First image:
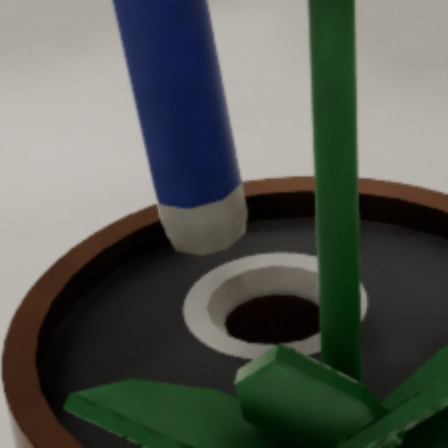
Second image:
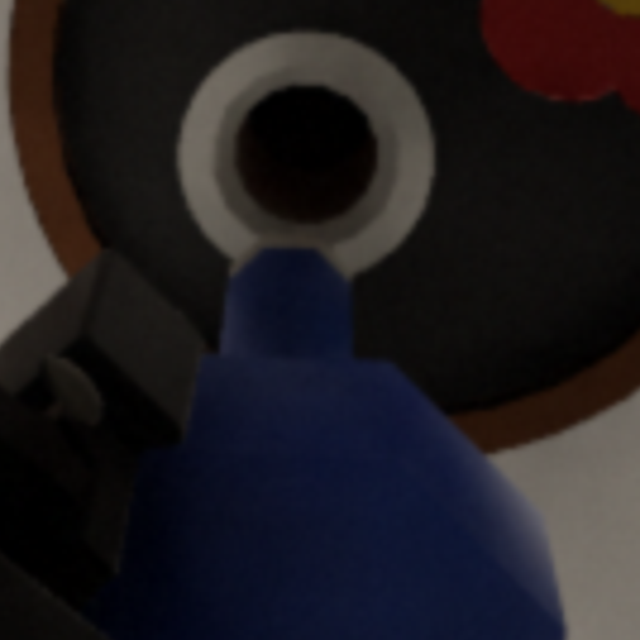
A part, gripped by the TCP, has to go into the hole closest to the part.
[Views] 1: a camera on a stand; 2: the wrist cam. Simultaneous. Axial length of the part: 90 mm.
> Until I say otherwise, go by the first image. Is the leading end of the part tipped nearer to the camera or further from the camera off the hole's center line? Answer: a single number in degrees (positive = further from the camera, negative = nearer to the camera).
-4

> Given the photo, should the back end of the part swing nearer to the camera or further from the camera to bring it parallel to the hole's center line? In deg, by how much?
4° nearer

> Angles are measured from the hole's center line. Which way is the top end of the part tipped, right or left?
It's tipped left.

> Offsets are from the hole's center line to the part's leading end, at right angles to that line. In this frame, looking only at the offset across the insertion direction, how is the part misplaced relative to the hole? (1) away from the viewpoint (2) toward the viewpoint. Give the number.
1

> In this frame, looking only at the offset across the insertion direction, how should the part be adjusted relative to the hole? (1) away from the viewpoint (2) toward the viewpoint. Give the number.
2
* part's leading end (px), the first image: [208, 237]
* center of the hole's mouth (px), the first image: [274, 304]
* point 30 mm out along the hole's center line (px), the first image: [261, 78]
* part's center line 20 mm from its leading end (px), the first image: [176, 85]
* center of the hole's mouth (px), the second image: [305, 157]
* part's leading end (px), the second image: [290, 279]
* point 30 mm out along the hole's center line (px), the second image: [299, 212]
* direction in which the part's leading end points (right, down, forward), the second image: [0.13, -0.23, 0.97]
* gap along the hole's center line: 6.2 mm
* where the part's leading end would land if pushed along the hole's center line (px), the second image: [291, 267]
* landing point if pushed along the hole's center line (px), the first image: [211, 279]

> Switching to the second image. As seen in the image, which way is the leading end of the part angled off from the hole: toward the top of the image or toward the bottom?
top
